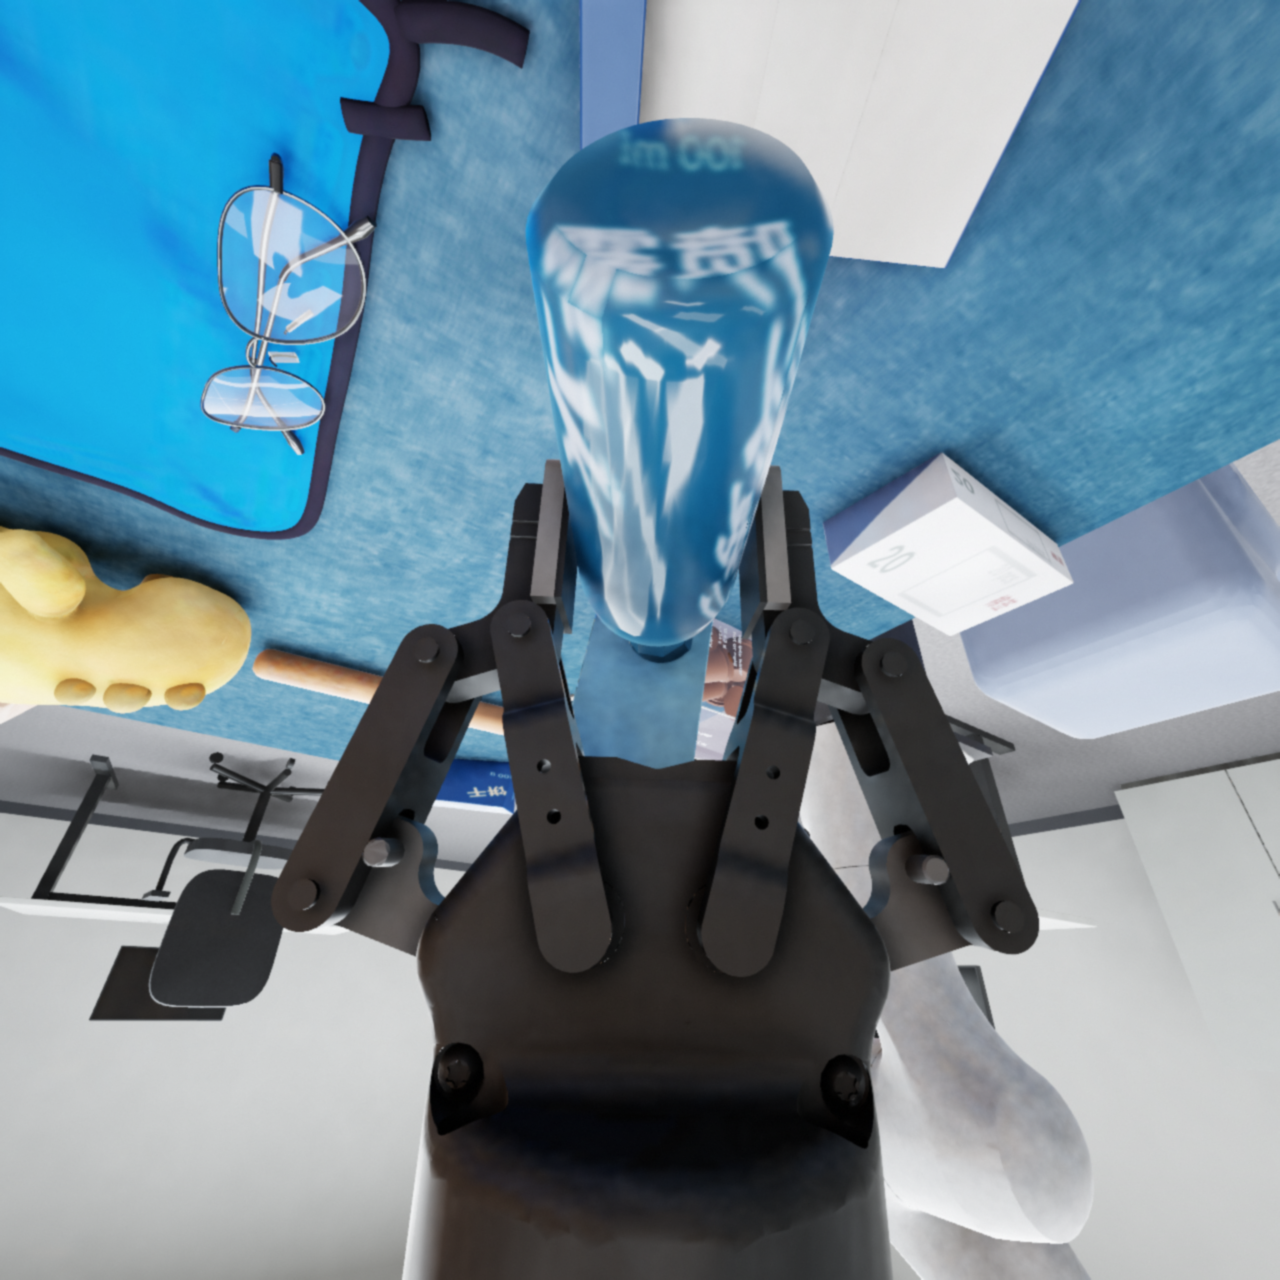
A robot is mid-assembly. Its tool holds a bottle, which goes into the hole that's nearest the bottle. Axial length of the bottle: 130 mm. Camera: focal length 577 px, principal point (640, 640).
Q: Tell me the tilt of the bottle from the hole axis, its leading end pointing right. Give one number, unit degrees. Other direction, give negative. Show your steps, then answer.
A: Leading end at (655, 627)
50 mm back along its center line: (661, 542)
If it were straight, that would be at (660, 524)
The difference has a component of 1.9 px right
At about 3.9 px/mm, that's 1.9 / 3.9 = 0.5 mm
Its tail end leans asin(0.5 / 50) = 1° that way, so its leading end points left
Final answer: -1
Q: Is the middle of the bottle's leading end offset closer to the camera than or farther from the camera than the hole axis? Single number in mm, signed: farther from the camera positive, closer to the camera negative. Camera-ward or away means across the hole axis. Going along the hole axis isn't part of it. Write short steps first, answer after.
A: Leading end at (655, 627), hole at (661, 633)
Gap along the axis ≈ 3.8 mm
Pushed straight in, it lands at (655, 633)
Its miss has a component of 0.8 px closer to the camera
Scale that way ≈ 2.51 px/mm
Offset = 0.8 / 2.51 = 0.3 mm
Final answer: -0.3
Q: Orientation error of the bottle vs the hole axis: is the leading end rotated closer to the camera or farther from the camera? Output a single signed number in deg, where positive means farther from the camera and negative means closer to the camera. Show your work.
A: Leading end at (655, 627)
50 mm back along its center line: (661, 542)
If it were straight, that would be at (660, 524)
The difference has a component of 17.3 px closer to the camera
At about 2.96 px/mm, that's 17.3 / 2.96 = 5.8 mm
Its tail end leans asin(5.8 / 50) = 7° that way, so its leading end points farther from the camera
Final answer: 7
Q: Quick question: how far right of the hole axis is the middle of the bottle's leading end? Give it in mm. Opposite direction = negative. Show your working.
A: Leading end at (655, 627), hole at (661, 633)
Gap along the axis ≈ 3.8 mm
Pushed straight in, it lands at (655, 633)
Its miss has a component of 5.9 px left
Scale that way ≈ 2.95 px/mm
Offset = 5.9 / 2.95 = 2.0 mm
Final answer: -2.0
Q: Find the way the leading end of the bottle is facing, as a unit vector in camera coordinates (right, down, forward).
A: [0.00, 0.41, 0.91]
